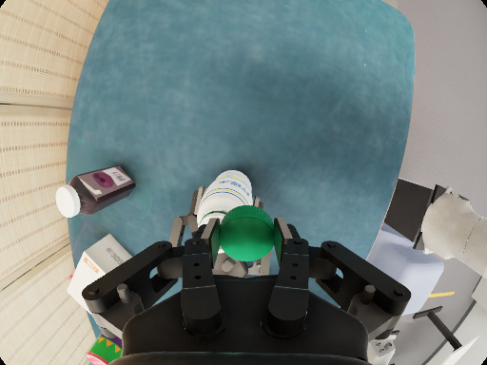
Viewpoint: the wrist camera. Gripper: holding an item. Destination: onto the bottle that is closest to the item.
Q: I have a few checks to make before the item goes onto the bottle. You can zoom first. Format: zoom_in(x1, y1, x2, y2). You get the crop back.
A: zoom_in(120, 150, 310, 340)
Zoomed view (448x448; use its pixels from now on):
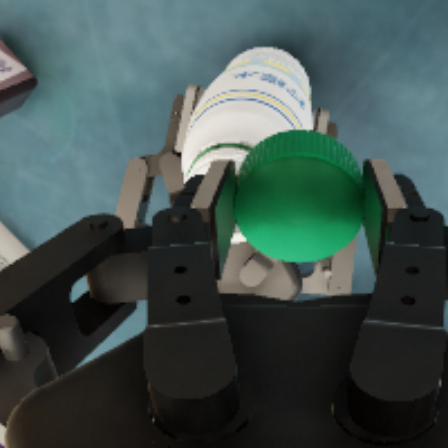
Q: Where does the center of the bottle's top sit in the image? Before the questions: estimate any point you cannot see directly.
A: (226, 204)
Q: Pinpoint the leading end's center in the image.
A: (299, 185)
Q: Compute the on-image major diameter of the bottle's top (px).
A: 93
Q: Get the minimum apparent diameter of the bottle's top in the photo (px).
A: 81
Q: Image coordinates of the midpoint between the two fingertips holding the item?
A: (299, 194)
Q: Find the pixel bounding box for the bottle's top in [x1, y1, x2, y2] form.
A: [181, 161, 273, 244]
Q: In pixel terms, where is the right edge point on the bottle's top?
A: (272, 213)
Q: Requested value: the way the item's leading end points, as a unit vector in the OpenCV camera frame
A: [0.02, -0.31, 0.95]
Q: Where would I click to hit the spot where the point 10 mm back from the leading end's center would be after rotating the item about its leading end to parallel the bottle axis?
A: (299, 198)
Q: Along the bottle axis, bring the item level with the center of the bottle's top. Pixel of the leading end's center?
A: (299, 173)
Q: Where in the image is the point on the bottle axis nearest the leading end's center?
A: (222, 218)
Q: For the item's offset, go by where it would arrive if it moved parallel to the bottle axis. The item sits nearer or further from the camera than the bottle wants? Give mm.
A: Nearer, 18.2 mm.
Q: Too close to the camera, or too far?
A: Too close.
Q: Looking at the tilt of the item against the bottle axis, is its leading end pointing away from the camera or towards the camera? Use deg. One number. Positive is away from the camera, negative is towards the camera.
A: -6.4
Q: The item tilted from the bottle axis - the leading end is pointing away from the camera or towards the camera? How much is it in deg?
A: 6.4 deg towards
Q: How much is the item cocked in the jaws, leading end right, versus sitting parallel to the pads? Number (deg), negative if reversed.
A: -0.3
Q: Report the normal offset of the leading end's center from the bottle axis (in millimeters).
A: 29.9
